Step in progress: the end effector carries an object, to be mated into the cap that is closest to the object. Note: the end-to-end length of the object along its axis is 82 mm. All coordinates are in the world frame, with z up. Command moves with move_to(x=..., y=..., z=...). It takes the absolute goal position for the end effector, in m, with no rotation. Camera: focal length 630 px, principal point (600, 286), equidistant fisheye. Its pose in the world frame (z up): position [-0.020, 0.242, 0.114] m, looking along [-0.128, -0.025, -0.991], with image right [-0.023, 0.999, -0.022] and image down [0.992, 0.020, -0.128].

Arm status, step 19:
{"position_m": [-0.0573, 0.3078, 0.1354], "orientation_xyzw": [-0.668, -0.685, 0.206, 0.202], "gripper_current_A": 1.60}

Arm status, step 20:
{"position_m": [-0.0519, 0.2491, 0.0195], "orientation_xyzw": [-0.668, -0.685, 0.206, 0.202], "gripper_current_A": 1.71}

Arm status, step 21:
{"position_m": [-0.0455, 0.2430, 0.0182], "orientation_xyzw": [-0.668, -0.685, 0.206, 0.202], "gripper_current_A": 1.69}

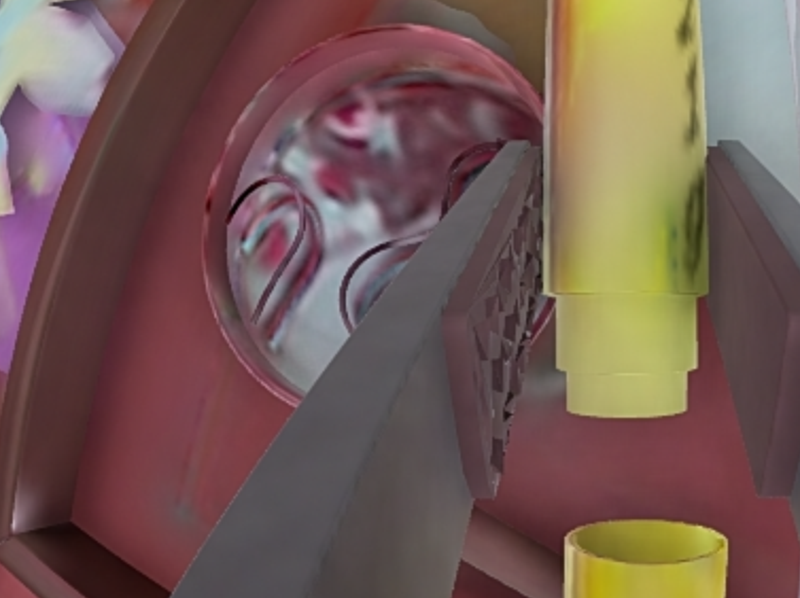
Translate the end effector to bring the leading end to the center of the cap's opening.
move_to(x=-0.0256, y=0.2465, z=0.0169)
